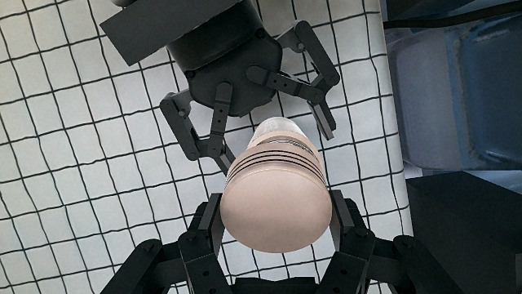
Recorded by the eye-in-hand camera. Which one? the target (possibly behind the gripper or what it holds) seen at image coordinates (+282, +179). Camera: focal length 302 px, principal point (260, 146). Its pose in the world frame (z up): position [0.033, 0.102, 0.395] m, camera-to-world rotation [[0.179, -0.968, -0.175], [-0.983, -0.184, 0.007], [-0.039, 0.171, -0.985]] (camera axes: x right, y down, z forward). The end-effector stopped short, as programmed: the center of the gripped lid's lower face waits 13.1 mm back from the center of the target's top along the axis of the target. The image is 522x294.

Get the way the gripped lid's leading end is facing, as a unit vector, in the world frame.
[0.33, 0.05, -0.94]
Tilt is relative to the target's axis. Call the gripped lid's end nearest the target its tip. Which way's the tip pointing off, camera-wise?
Toward the camera.
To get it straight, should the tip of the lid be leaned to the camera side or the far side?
Lean it 19° to the far side.
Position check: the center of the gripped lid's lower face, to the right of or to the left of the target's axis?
left
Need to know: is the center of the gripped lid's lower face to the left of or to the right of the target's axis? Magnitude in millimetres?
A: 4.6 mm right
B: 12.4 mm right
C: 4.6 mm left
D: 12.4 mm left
C
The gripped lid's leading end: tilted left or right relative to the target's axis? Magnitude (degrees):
right, 2°
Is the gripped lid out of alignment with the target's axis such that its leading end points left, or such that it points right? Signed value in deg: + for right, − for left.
2
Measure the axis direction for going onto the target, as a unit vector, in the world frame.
[0.00, 0.00, -1.00]
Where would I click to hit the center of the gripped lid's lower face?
(275, 186)
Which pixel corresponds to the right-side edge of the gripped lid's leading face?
(325, 183)
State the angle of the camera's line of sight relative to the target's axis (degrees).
16°
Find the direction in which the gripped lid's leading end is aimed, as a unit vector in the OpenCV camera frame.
[0.04, -0.49, 0.87]
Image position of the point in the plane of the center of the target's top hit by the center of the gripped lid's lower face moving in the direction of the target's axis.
(275, 180)
